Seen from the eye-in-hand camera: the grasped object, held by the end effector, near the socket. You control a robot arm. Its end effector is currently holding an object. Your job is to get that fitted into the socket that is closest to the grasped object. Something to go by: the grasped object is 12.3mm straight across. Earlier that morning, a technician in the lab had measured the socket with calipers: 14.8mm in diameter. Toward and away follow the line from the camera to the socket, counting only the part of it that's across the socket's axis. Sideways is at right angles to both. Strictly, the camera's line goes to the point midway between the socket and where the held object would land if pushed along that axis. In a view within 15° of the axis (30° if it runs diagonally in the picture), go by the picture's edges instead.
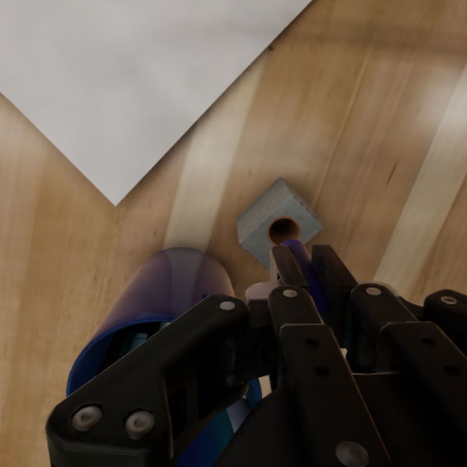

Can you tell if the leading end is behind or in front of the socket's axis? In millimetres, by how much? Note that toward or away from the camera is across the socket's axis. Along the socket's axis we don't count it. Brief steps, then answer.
Leading end at (291, 251), socket at (283, 232)
Gap along the axis ≈ 28.7 mm
Pushed straight in, it lands at (282, 228)
Its miss has a component of 3.8 px toward the viewer
Scale that way ≈ 1.85 px/mm
Offset = 3.8 / 1.85 = 2.1 mm
So: In front, 2.1 mm
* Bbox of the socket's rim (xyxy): [269, 218, 298, 245]
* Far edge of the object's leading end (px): (296, 263)
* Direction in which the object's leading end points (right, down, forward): [0.02, -0.28, 0.96]
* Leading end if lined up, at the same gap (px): (293, 255)
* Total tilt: 1 degree
